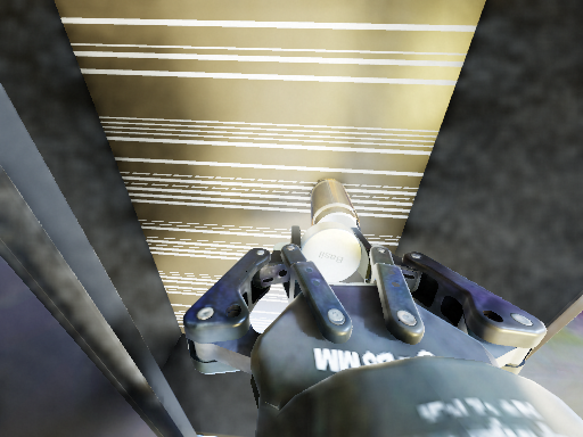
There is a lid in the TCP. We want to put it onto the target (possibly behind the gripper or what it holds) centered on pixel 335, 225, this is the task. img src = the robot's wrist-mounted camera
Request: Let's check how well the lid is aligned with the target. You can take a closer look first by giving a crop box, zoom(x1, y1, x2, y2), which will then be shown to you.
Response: zoom(250, 170, 380, 300)
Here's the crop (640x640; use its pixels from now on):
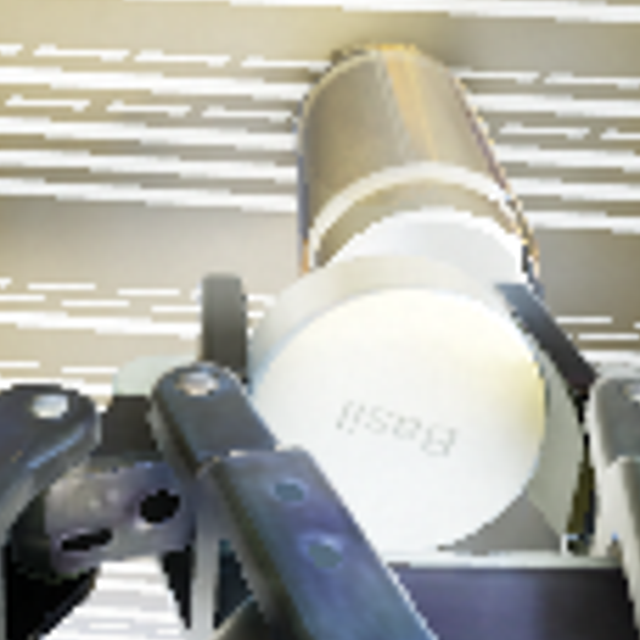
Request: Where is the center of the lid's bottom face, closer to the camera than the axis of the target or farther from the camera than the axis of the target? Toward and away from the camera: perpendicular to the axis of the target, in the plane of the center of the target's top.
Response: closer
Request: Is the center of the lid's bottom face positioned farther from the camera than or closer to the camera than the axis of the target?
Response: closer
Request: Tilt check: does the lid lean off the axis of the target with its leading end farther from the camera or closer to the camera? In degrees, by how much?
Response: farther, 8°
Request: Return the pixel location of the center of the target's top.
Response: [418, 275]
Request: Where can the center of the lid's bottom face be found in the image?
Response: [379, 383]
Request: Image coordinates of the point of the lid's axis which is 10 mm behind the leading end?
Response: [391, 415]
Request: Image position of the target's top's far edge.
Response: [435, 366]
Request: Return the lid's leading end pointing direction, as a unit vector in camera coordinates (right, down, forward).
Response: [0.00, -0.33, 0.95]
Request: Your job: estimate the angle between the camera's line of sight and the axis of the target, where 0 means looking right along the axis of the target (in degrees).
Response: 31°
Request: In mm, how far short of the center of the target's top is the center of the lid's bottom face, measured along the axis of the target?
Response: 35 mm
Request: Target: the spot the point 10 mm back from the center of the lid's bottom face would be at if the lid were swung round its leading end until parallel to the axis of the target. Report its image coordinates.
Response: [385, 425]
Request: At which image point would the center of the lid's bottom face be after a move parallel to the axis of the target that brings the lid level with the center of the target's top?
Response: [362, 271]
